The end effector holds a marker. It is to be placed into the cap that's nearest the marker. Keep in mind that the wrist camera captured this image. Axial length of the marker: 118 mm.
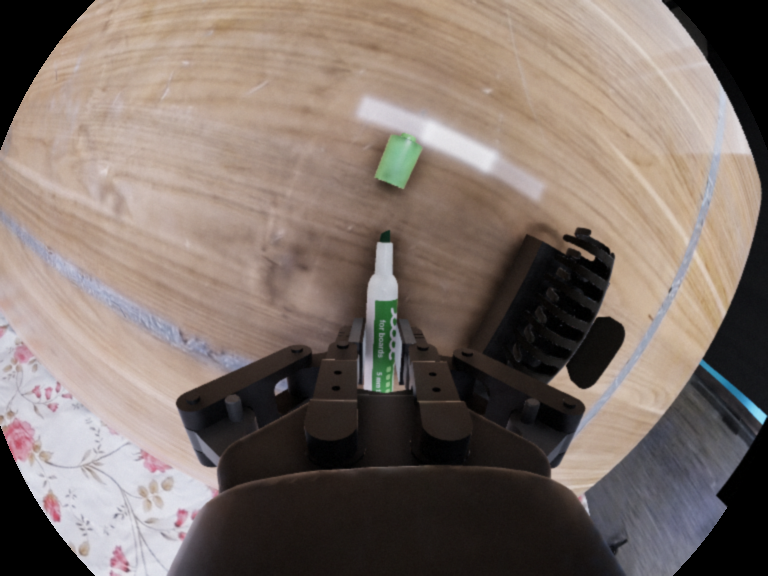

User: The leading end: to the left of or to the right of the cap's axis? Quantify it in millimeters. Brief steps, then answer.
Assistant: Leading end at (387, 229), cap at (389, 183)
Gap along the axis ≈ 22.3 mm
Pushed straight in, it lands at (404, 189)
Its miss has a component of 16.4 px right
Scale that way ≈ 2.03 px/mm
Offset = 16.4 / 2.03 = 8.1 mm
Final answer: right, 8.1 mm

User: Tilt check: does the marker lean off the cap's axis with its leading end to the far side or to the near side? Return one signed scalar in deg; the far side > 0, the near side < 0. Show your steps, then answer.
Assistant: If it were straight, the marker would be seen about 98° from end-on
It's seen about 91° from end-on
Its rear end leans 98 - 91 = 7° to the near side, so its leading end points to the far side
Final answer: 7

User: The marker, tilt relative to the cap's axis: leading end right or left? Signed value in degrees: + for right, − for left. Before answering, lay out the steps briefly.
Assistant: Leading end at (387, 229)
50 mm back along its center line: (382, 323)
If it were straight, that would be at (353, 312)
The difference has a component of 30.4 px right
At about 1.81 px/mm, that's 30.4 / 1.81 = 16.8 mm
Its rear end leans asin(16.8 / 50) = 20° that way, so its leading end points left
Final answer: -20

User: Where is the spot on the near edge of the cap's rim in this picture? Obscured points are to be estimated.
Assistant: (388, 183)

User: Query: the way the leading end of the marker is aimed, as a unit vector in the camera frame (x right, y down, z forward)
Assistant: [0.04, -0.97, -0.23]
